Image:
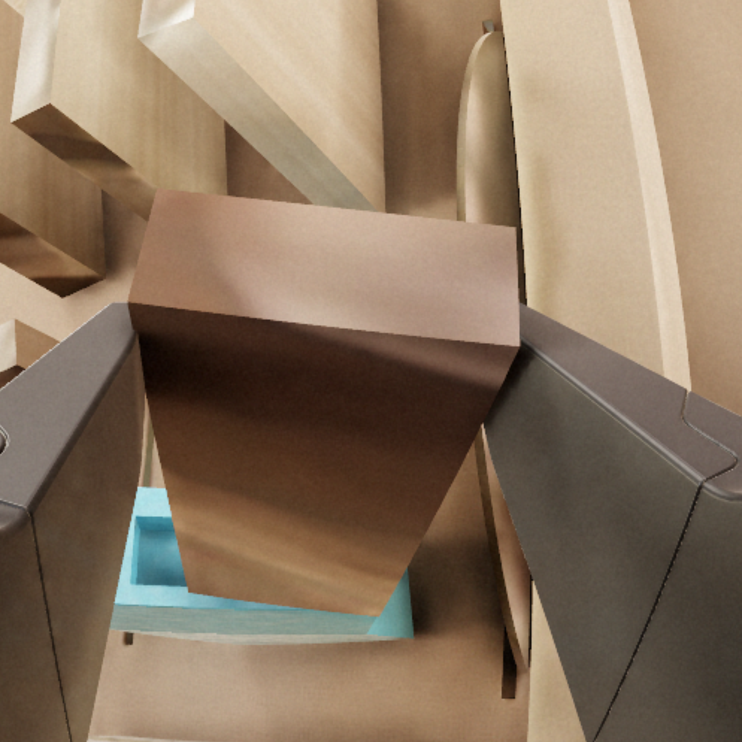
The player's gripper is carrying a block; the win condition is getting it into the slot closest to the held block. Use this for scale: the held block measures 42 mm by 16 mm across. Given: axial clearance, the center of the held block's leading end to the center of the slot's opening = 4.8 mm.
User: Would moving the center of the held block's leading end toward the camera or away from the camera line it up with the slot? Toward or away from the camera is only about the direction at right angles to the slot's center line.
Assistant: away

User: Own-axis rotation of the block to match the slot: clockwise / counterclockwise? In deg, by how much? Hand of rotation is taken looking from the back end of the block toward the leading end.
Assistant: counterclockwise, 7.4 degrees

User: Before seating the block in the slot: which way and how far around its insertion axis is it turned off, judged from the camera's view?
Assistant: clockwise 7.4°

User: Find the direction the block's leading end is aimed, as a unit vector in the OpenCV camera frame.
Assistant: [0.03, 0.63, 0.77]

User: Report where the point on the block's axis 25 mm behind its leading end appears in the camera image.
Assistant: (293,537)

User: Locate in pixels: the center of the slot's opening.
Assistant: (226,552)

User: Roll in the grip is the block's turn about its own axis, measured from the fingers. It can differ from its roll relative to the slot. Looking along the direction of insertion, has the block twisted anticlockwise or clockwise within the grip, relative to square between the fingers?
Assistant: clockwise

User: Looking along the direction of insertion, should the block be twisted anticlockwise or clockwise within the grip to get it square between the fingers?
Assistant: anticlockwise

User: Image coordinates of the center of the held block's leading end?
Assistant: (288,572)

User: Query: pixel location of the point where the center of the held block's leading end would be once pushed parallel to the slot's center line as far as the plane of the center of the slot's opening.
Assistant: (287,577)

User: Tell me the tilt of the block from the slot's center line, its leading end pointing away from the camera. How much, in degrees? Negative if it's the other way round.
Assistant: -0.5
